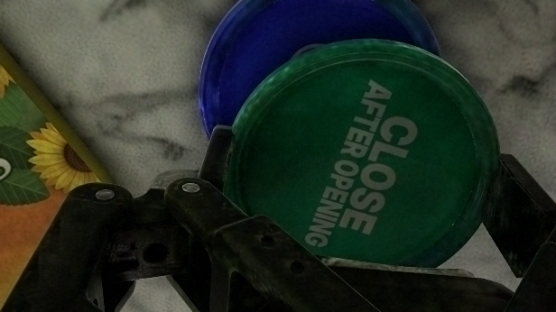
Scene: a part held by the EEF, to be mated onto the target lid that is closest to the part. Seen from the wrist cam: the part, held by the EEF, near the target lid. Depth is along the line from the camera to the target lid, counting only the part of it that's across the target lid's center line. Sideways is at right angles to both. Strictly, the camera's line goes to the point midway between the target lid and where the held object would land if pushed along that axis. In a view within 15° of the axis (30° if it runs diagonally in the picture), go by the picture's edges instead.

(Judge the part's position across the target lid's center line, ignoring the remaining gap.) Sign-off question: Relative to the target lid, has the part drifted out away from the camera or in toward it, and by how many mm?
Out away from the camera, 20.2 mm

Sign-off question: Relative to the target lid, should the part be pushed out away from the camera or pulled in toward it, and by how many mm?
In toward the camera, 20.2 mm

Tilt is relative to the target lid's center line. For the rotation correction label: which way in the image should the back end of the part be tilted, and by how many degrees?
Right, 5.3°

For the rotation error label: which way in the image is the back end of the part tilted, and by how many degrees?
Left, 5.3°
